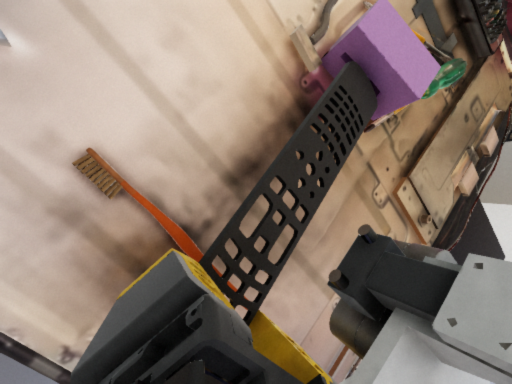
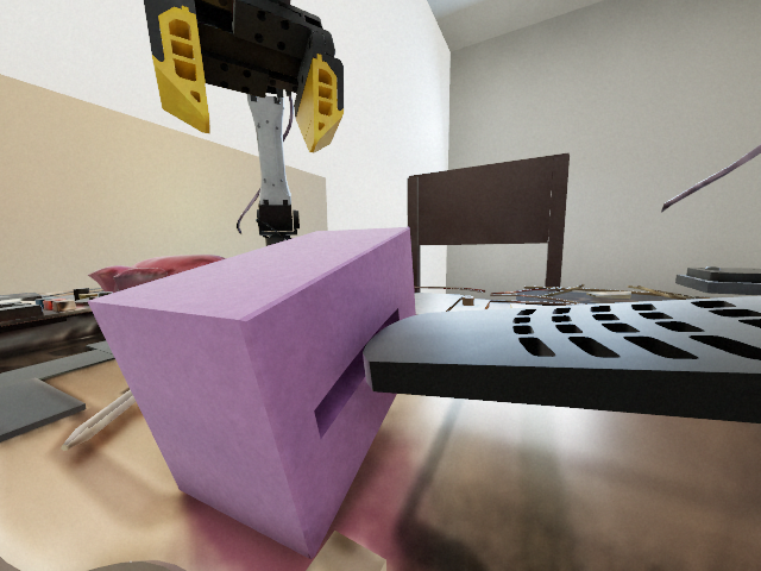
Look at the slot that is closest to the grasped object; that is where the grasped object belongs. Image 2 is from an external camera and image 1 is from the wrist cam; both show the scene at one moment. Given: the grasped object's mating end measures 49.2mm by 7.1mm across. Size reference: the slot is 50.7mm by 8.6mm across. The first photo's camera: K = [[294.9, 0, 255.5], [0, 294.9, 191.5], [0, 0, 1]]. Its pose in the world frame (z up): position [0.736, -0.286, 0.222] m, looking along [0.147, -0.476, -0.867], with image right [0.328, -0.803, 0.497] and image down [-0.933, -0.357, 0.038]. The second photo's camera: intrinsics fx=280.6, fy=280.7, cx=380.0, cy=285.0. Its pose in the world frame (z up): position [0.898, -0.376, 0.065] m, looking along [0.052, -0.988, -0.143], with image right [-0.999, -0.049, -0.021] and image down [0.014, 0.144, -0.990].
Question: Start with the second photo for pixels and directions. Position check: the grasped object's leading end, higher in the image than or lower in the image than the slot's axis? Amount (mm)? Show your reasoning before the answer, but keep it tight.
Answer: Leading end at (386, 339), slot at (369, 355)
Gap along the axis ≈ 3.2 mm
Pushed straight in, it lands at (376, 338)
Its miss has a component of 17.5 px up in the image
Scale that way ≈ 3.53 px/mm
Offset = 17.5 / 3.53 = 5.0 mm
=> Higher, 5.0 mm
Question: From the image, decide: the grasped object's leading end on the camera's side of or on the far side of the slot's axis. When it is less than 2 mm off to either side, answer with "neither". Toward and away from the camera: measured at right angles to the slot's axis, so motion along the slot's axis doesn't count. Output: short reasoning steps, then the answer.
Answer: The second photo: leading end at (386, 339), slot at (369, 355)
The first photo: leading end at (365, 80), slot at (361, 75)
Let g be the gap along the axis, d the offset away from the second photo's camera, and s the offset downward in the second photo
s ≈ -5.0 mm
In the second photo it looks 4.2 mm out along the axis: 0.91 g + 0.42 d + 0.01 s = 4.2
In the first photo it looks 5.8 mm across the axis (right is positive): 0.65 d - 0.76 s = 5.8
Solving: g = 3.3 mm, d = 3.1 mm
=> Far side
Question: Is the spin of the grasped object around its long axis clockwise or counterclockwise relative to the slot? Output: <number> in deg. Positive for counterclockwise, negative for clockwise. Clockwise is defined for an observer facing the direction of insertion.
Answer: -13
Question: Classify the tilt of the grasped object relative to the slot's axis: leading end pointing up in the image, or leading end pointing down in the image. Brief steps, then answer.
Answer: Leading end at (386, 339)
50 mm back along its center line: (596, 338)
If it were straight, that would be at (594, 366)
The difference has a component of 27.2 px up in the image
At about 4.67 px/mm, that's 27.2 / 4.67 = 5.8 mm
Its rear end leans asin(5.8 / 50) = 7° that way, so its leading end points down in the image
=> Down
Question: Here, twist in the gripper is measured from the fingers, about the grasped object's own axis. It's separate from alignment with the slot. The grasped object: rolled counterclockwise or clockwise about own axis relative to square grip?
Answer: Clockwise
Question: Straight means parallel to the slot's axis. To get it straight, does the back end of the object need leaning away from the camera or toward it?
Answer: Away from the camera
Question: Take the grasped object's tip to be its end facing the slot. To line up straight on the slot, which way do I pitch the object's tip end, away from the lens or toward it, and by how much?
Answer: Toward the lens, 4°
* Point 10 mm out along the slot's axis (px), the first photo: (356, 82)
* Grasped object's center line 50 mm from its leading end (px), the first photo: (342, 115)
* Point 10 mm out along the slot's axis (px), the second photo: (402, 360)
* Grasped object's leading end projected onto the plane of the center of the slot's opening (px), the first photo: (367, 78)
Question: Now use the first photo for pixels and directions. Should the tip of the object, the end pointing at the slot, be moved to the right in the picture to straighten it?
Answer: Yes
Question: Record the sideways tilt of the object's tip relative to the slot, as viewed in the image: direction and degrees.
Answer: Left, 3°
